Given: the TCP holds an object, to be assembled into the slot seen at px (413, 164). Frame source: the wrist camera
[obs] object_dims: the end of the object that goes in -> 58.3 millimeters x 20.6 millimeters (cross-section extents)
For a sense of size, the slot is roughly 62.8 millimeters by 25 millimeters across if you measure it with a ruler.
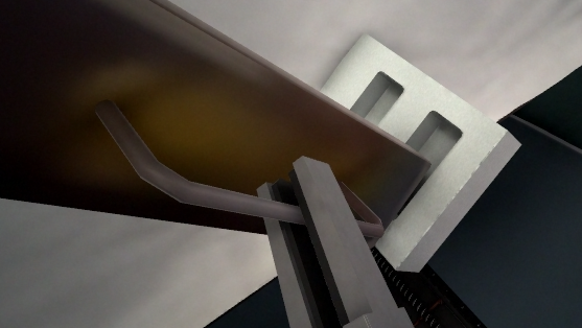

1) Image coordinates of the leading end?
[390, 196]

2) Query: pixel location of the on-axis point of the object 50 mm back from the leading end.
[342, 179]

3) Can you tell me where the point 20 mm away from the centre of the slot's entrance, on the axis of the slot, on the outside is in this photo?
[396, 155]

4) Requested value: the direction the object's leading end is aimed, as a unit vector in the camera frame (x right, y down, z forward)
[0.51, 0.33, 0.79]

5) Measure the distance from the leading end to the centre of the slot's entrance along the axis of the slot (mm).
2.6 mm

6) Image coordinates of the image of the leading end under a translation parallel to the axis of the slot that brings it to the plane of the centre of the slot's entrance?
[392, 197]

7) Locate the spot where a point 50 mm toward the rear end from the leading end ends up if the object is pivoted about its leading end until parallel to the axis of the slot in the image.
[339, 179]

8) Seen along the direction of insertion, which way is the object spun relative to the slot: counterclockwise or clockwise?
It's spun counterclockwise.

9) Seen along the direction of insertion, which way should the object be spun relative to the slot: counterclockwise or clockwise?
It should be spun clockwise.

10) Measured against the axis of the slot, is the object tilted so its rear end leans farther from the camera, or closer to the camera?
Closer

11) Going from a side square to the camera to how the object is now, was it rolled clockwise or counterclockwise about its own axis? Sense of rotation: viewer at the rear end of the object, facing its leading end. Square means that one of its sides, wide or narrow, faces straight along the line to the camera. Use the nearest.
Clockwise

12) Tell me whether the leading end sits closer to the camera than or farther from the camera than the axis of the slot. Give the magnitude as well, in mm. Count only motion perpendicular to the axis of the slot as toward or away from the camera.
Farther, 4.3 mm

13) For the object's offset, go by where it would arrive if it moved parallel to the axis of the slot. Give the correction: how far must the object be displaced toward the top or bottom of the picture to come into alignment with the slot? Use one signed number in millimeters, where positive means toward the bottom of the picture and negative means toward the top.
-21.6 mm
